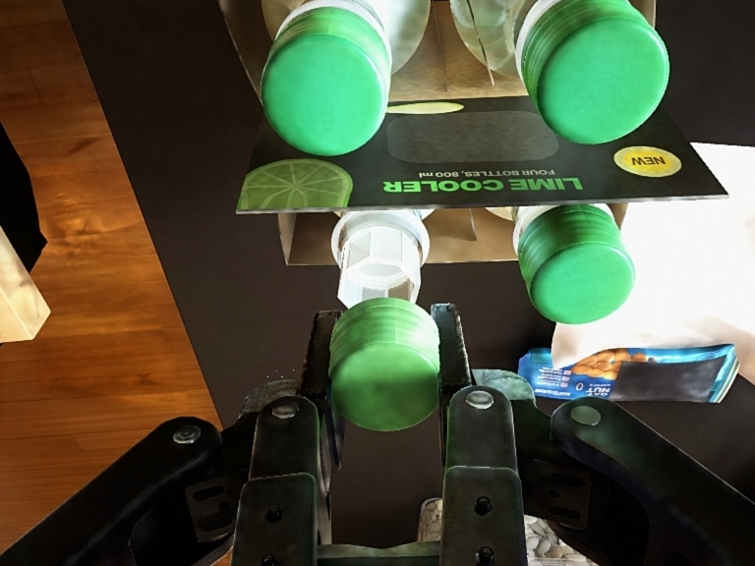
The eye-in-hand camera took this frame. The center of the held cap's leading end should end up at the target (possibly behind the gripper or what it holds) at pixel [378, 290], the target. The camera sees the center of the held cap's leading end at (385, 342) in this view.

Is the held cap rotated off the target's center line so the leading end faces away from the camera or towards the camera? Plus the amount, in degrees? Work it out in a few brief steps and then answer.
Leading end at (385, 342)
10 mm back along its center line: (385, 369)
If it were straight, that would be at (385, 373)
The difference has a component of 3.5 px towards the camera
At about 3.15 px/mm, that's 3.5 / 3.15 = 1.1 mm
Its rear end leans asin(1.1 / 10) = 6° that way, so its leading end points away from the camera
So: 6 degrees away
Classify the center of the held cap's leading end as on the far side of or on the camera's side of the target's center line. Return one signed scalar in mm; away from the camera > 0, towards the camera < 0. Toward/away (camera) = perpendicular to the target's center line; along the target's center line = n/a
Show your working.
Leading end at (385, 342), target at (378, 290)
Gap along the axis ≈ 12.2 mm
Pushed straight on, it lands at (386, 309)
Its miss has a component of 19.2 px away from the camera
Scale that way ≈ 3.11 px/mm
Offset = 19.2 / 3.11 = 6.2 mm
So: +6.2
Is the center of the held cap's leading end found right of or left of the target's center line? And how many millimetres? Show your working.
Leading end at (385, 342), target at (378, 290)
Gap along the axis ≈ 12.2 mm
Pushed straight on, it lands at (386, 309)
Its miss has a component of 8.0 px right
Scale that way ≈ 4.01 px/mm
Offset = 8.0 / 4.01 = 2.0 mm
So: 2.0 mm right
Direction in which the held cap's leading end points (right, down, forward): [0.02, -0.52, 0.86]
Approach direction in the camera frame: [0.02, -0.61, 0.79]
